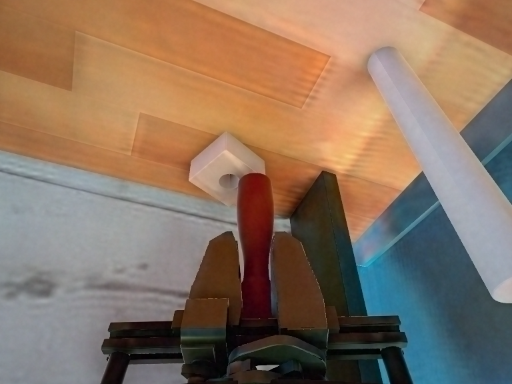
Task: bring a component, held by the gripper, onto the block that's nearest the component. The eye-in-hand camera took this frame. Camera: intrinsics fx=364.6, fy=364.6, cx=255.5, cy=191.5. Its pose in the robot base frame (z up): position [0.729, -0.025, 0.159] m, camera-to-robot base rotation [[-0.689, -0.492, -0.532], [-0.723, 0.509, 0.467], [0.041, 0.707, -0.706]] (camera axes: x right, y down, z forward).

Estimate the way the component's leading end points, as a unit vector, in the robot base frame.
[0.07, -0.10, -0.99]

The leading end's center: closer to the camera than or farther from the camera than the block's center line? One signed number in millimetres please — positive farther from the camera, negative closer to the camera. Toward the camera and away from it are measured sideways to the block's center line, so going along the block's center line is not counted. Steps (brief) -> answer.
Leading end at (254, 183), block at (227, 180)
Gap along the axis ≈ 6.6 mm
Pushed straight on, it lands at (254, 174)
Its miss has a component of 5.9 px closer to the camera
Scale that way ≈ 1.39 px/mm
Offset = 5.9 / 1.39 = 4.2 mm
=> -4.2

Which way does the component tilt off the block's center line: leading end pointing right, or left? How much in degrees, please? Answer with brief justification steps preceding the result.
Leading end at (254, 183)
50 mm back along its center line: (256, 273)
If it were straight, that would be at (259, 266)
The difference has a component of 3.0 px left
At about 2.37 px/mm, that's 3.0 / 2.37 = 1.3 mm
Its back end leans asin(1.3 / 50) = 1° that way, so its leading end points right
=> 1° right

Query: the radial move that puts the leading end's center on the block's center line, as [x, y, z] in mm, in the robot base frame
[7.0, 13.2, 0.0]

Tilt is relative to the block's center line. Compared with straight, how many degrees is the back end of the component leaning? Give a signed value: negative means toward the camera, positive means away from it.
+7°

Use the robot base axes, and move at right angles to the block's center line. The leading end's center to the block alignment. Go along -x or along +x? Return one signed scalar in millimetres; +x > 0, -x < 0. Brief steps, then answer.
Move right ≈ -14.3 mm, along [-0.70, -0.71, 0.00]
Move farther from the camera ≈ 4.3 mm, along [-0.71, 0.70, 0.00]
x: -14.3 × -0.7 + 4.3 × -0.71 = 7.0 mm
=> +7.0

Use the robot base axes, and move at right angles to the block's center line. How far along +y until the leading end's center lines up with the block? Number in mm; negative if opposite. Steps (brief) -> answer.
Move right ≈ -14.3 mm, along [-0.70, -0.71, 0.00]
Move farther from the camera ≈ 4.3 mm, along [-0.71, 0.70, 0.00]
y: -14.3 × -0.71 + 4.3 × 0.7 = 13.2 mm
=> +13.2
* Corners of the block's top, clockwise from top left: (187, 181), (225, 149), (266, 180), (229, 207)
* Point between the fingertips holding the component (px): (255, 252)
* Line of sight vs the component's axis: 51°
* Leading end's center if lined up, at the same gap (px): (227, 189)
